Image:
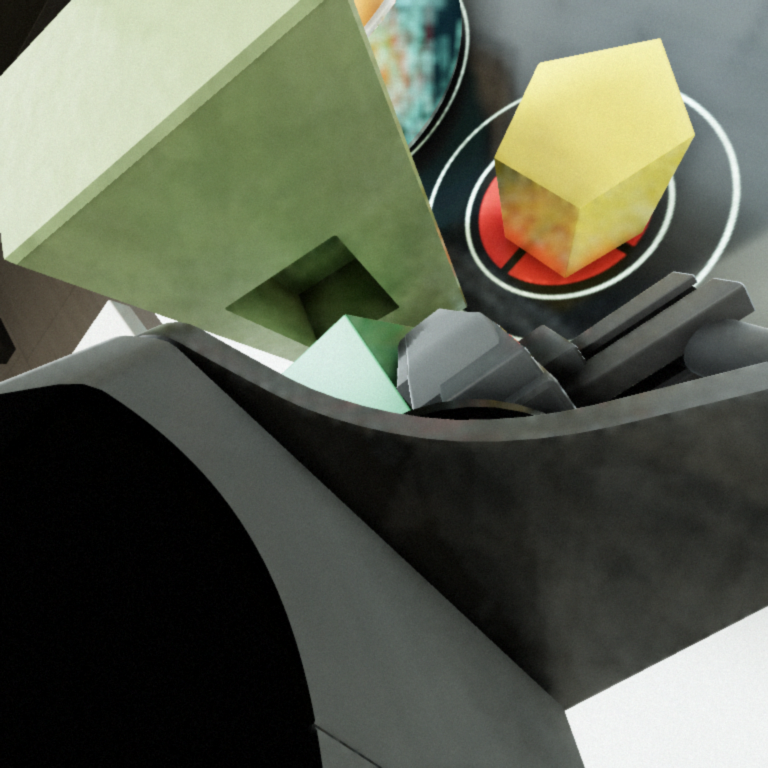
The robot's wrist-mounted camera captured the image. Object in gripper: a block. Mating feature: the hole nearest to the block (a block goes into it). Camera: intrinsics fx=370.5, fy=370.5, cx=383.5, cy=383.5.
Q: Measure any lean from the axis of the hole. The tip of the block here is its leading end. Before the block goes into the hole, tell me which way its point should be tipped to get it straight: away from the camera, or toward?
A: Away
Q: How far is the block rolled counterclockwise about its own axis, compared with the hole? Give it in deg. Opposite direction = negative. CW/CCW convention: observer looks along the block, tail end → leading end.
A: 10.4
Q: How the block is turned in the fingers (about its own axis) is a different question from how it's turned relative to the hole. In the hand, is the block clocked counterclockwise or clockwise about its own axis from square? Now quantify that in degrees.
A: 7.3 degrees counterclockwise
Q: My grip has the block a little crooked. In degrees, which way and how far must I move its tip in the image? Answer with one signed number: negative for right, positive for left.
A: -10.4°
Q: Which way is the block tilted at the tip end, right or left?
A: Left
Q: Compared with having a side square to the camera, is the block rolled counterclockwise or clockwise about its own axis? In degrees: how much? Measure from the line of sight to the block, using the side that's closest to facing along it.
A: 24.7 degrees counterclockwise
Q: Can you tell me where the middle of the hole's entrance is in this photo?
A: (326, 307)
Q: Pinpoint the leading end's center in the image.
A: (349, 355)
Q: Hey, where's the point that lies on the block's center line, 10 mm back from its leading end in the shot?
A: (371, 390)
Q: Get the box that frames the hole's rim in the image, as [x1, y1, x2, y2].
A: [223, 234, 399, 352]
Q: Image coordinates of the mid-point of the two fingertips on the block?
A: (385, 403)
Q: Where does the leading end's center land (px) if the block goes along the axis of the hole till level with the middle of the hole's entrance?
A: (328, 307)
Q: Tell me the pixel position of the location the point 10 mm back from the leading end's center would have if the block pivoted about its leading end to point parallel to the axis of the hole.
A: (364, 392)
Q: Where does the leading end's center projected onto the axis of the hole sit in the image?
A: (346, 356)
